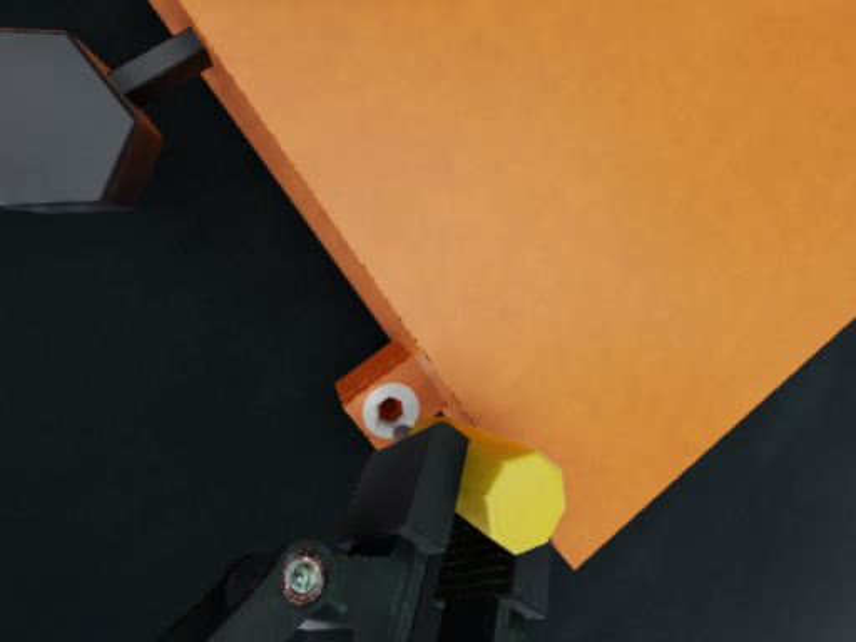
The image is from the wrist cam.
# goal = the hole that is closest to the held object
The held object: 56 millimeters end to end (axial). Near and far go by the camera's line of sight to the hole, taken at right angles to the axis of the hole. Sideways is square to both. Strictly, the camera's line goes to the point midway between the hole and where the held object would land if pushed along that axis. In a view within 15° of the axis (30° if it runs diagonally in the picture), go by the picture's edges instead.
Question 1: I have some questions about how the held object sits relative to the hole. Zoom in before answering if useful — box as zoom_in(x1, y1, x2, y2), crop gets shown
zoom_in(320, 350, 490, 520)
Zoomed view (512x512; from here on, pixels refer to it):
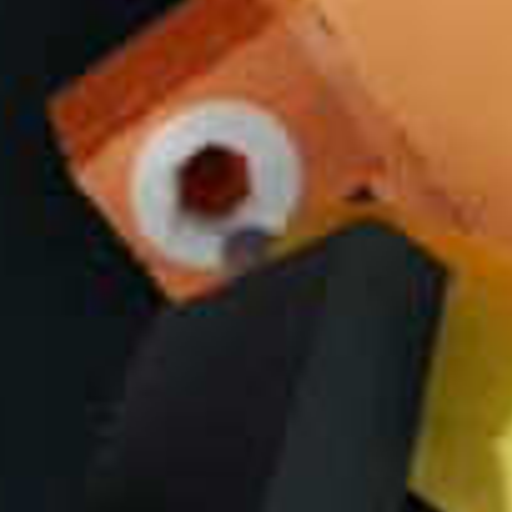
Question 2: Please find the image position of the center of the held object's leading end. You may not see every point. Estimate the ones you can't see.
(233, 245)
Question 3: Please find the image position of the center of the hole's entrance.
(216, 185)
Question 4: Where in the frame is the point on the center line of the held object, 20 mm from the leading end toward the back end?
(327, 296)
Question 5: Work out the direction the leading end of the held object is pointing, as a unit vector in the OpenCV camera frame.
[-0.40, 0.04, 0.91]
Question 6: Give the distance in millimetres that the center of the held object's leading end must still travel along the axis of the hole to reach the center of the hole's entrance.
2.0 mm
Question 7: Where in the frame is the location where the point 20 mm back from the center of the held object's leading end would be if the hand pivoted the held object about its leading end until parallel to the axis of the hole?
(295, 353)
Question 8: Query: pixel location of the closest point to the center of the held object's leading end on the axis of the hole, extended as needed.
(221, 193)
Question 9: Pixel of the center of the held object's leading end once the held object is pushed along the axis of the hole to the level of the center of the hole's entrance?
(228, 236)
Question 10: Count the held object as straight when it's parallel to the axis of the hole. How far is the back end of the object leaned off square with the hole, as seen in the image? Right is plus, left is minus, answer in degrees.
12°
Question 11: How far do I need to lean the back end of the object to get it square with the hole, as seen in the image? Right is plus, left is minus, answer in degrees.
-12°
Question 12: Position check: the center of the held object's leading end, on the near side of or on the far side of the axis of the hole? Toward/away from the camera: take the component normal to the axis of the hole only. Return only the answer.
Far side
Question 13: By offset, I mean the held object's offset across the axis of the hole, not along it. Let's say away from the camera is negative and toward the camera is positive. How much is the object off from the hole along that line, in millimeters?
-4.7 mm
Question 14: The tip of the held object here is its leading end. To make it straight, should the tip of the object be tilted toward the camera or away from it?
The tip should be tilted 6° toward the camera.
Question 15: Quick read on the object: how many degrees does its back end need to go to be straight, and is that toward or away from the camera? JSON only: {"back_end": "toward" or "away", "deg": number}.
{"back_end": "away", "deg": 6}
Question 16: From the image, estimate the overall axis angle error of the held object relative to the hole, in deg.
13°
